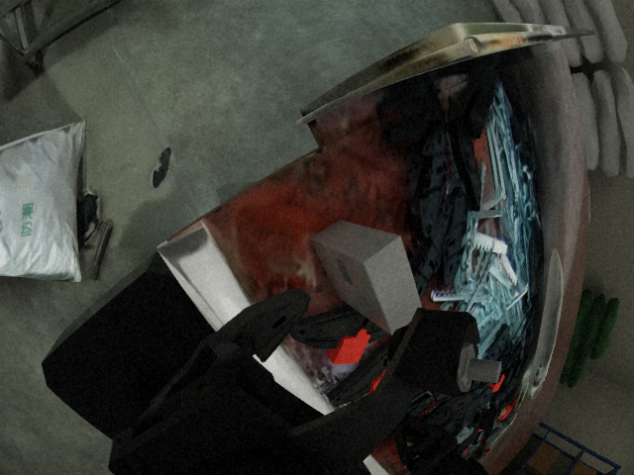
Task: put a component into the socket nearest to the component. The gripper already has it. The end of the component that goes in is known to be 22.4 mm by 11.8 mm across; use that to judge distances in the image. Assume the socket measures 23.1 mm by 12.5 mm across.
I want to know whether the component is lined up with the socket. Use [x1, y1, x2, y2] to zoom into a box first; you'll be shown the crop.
[200, 210, 380, 390]
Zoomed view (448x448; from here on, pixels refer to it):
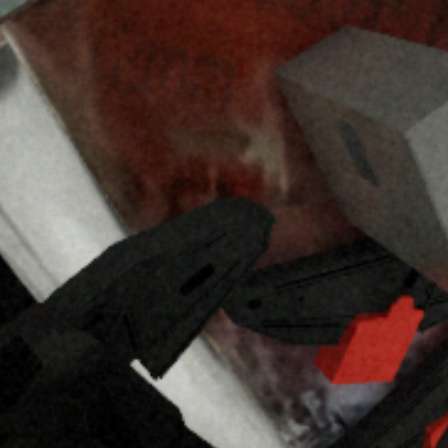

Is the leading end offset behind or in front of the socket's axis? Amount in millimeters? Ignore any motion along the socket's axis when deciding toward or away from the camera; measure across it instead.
Unclear from this view: somewhere between 2.0 mm behind and 13.0 mm behind. A closer look or another angle would help.

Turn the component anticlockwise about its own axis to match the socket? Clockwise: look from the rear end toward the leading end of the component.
Yes

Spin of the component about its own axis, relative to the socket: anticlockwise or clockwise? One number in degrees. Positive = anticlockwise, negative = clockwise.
-18.8

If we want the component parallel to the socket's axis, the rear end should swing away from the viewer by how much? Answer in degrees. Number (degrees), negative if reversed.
7.8

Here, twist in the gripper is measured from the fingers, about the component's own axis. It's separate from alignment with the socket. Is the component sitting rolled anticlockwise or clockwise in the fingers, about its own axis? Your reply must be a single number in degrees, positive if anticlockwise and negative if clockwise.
-20.7
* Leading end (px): (263, 207)
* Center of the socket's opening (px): (355, 151)
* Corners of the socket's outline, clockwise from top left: (330, 114), (351, 125), (380, 187), (359, 175)
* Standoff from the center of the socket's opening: 31.5 mm
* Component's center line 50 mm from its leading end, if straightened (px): (119, 301)
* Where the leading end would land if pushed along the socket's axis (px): (349, 149)
